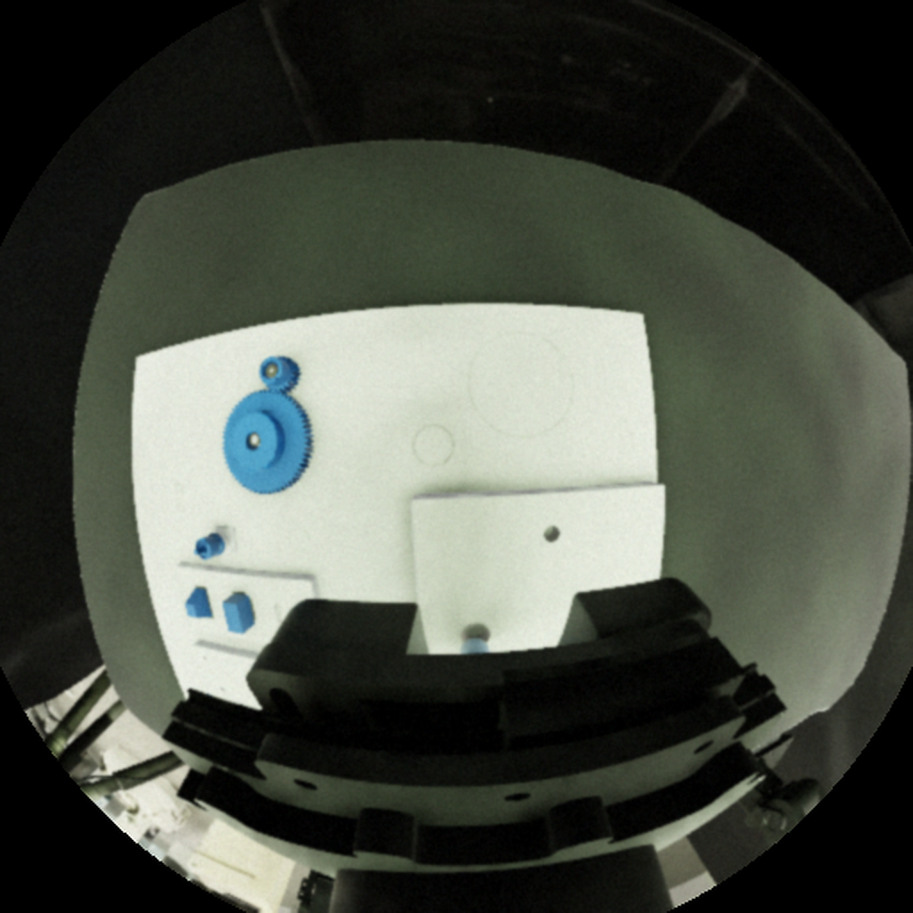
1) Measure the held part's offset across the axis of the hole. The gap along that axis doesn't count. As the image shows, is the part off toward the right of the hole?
No
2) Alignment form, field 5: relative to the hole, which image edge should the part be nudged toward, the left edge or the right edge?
Right edge
